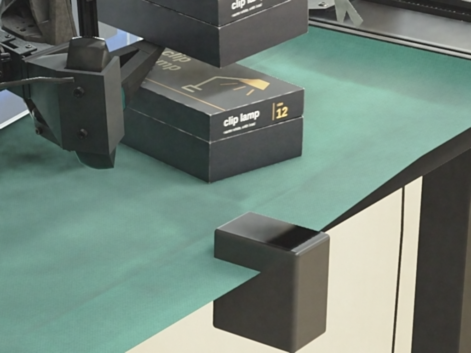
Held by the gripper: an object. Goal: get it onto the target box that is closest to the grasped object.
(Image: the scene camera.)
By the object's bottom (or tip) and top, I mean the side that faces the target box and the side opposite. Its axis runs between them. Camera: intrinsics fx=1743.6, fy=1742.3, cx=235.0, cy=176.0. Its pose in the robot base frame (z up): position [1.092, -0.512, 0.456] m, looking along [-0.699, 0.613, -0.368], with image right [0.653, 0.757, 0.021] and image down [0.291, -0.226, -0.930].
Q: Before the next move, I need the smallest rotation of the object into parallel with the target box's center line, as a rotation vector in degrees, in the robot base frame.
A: [-5, -3, 0]
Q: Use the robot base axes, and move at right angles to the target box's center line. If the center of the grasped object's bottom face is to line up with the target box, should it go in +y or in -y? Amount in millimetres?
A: -y, 14 mm
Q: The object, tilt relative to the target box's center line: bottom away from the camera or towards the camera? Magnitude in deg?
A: Away, 5.5°
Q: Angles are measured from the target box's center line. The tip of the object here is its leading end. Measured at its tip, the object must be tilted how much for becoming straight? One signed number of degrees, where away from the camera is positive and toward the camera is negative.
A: -5.5°
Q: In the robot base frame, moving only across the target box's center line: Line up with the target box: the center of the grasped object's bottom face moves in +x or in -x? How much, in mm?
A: +x, 15 mm
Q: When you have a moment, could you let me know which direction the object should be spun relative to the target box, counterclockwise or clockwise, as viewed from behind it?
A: Clockwise
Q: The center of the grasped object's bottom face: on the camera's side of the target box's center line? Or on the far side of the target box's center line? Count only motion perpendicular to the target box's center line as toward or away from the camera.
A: Far side
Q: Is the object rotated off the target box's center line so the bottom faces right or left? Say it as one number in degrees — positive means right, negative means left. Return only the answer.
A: 2.4
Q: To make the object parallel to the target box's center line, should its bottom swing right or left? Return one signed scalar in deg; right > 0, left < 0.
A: -2.4
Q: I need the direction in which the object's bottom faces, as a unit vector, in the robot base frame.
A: [-0.05, 0.09, -0.99]
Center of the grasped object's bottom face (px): (196, 25)
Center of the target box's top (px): (194, 75)
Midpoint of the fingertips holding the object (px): (166, 1)
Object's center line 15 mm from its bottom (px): (196, 6)
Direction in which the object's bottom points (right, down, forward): [0.02, 0.89, 0.45]
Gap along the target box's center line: 32 mm
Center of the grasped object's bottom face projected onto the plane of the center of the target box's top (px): (196, 66)
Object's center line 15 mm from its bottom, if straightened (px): (196, 5)
